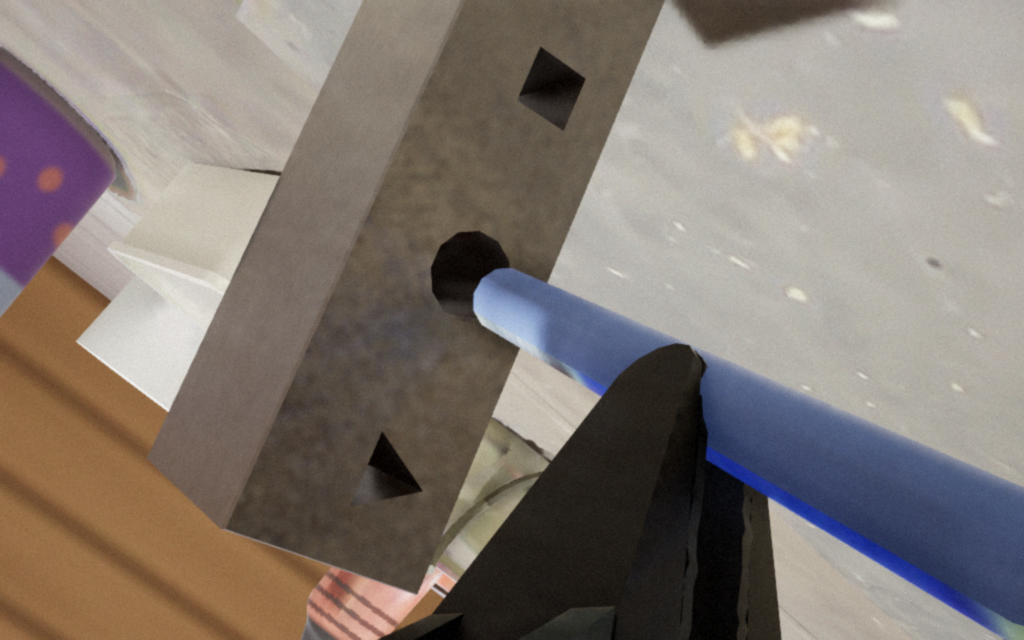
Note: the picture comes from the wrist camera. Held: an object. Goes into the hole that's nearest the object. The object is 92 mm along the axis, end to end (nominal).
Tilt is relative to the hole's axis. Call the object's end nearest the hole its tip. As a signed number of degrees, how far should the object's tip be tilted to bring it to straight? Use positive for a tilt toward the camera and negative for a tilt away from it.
+6°
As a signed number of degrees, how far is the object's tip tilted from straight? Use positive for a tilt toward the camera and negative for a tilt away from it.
-6°
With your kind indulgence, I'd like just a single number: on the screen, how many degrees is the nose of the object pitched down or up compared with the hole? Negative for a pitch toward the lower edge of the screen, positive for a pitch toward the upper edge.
+9°
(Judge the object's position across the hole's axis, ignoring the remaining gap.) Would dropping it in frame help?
No
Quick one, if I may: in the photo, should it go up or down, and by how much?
Up, 2.8 mm
